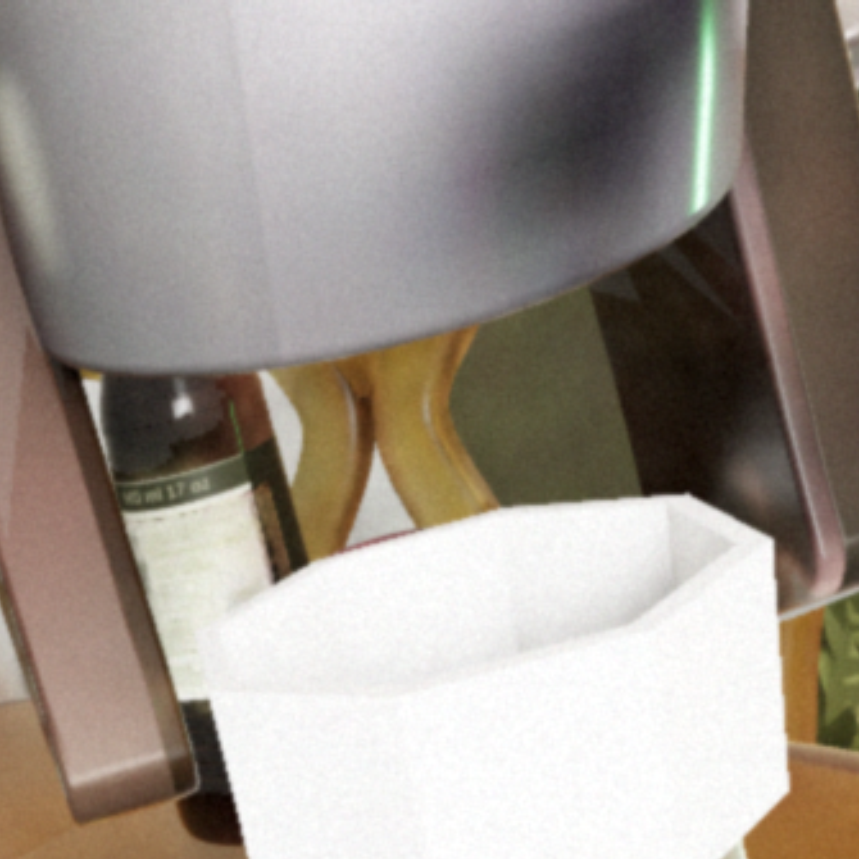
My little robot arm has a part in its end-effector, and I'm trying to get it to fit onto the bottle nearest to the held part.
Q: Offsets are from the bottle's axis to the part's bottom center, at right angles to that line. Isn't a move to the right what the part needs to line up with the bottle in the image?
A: Yes
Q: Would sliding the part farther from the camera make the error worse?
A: Yes
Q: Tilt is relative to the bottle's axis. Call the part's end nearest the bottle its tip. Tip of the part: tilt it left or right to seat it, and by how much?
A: Right by 3°
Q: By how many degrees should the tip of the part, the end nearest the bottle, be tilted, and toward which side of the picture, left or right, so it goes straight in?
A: 3° to the right
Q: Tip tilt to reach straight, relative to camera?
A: 9° toward the camera.
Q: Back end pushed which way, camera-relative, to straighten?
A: Away from the camera.
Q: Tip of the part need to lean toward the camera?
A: Yes
